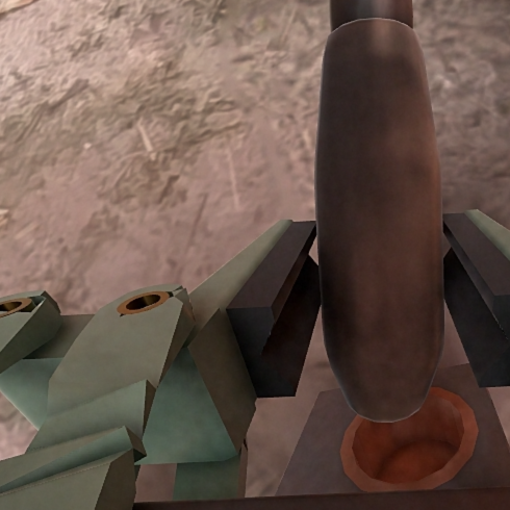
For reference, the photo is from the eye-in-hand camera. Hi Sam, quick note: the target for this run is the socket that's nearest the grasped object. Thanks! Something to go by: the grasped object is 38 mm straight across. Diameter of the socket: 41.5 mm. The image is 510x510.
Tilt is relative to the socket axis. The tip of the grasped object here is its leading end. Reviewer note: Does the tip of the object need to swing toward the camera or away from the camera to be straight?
The tip needs to swing 4.1° toward the camera.
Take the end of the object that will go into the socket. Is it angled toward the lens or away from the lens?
Away from the lens
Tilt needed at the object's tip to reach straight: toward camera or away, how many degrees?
Toward, 4.1°
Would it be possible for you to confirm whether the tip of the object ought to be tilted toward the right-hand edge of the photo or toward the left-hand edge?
It ought to be tilted toward the right-hand edge.
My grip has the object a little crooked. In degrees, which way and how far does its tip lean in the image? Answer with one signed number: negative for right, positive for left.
13.8°
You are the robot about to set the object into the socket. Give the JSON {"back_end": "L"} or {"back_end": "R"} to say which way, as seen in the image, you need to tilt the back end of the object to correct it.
{"back_end": "L"}
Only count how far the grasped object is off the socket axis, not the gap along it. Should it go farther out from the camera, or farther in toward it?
Farther in toward the camera, 0.9 mm.
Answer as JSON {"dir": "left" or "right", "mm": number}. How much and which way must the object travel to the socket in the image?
{"dir": "right", "mm": 3.0}
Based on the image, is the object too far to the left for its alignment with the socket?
Yes
